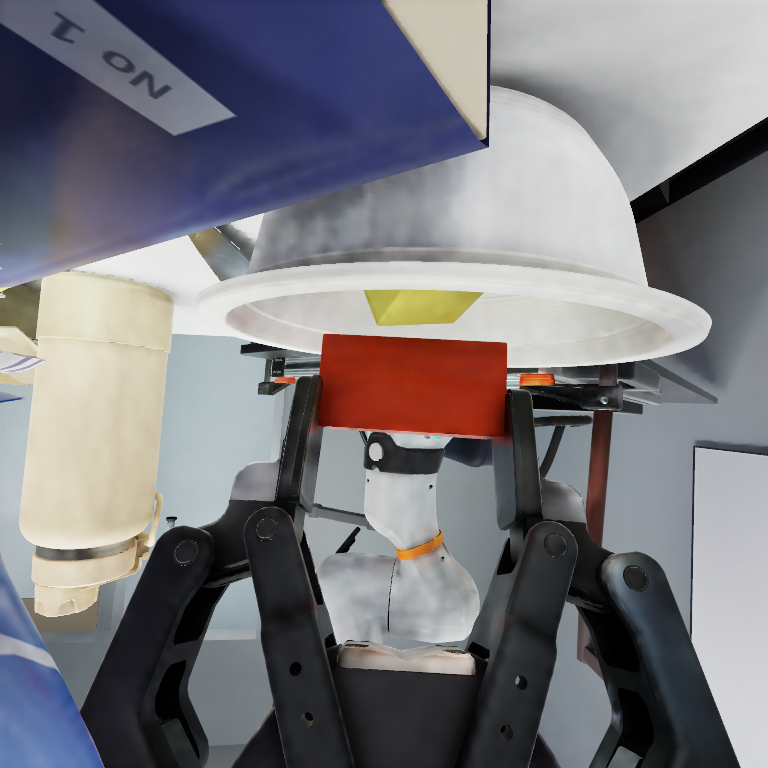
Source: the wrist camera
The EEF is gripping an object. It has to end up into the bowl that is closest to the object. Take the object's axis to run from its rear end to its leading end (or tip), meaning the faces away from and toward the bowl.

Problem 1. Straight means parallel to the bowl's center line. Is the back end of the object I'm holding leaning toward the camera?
Yes.
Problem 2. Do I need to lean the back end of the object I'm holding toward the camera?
No.
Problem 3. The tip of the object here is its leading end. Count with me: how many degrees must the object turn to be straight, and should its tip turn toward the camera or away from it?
5 degrees, toward the camera.
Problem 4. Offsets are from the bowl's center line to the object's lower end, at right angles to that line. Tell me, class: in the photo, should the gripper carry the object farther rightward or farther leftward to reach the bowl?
It should carry it farther rightward.
